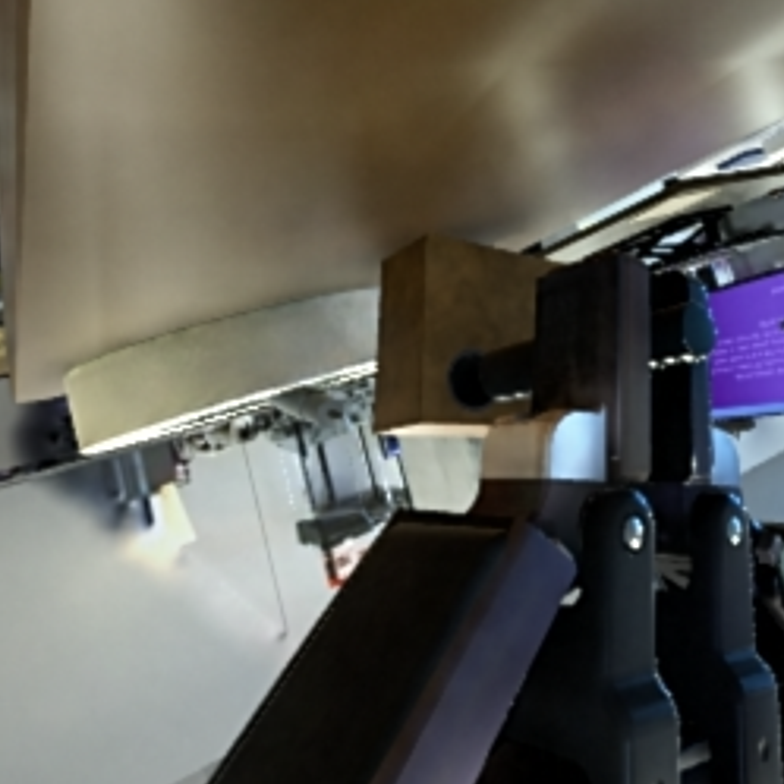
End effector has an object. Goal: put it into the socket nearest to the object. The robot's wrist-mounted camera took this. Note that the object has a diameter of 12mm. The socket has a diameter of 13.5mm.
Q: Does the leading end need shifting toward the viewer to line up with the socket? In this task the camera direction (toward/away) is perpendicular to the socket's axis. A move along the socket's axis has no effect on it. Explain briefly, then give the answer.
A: Leading end at [500, 374], socket at [474, 379]
Gap along the axis ≈ 22.0 mm
Pushed straight in, it lands at [449, 388]
Its miss has a component of 27.1 px toward the viewer
Scale that way ≈ 3.55 px/mm
Offset = 27.1 / 3.55 = 7.6 mm
So: No
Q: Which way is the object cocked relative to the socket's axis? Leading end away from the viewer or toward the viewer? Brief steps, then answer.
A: If it were straight, the object would be seen about 35° from end-on
It's seen about 38° from end-on
Its rear end leans 38 - 35 = 3° away from the viewer, so its leading end points toward the viewer
So: Toward
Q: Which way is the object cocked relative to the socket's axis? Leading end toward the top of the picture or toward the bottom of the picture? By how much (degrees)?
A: 2° up
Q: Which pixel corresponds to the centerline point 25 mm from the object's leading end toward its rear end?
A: [579, 356]
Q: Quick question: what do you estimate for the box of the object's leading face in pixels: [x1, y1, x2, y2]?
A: [477, 347, 521, 402]
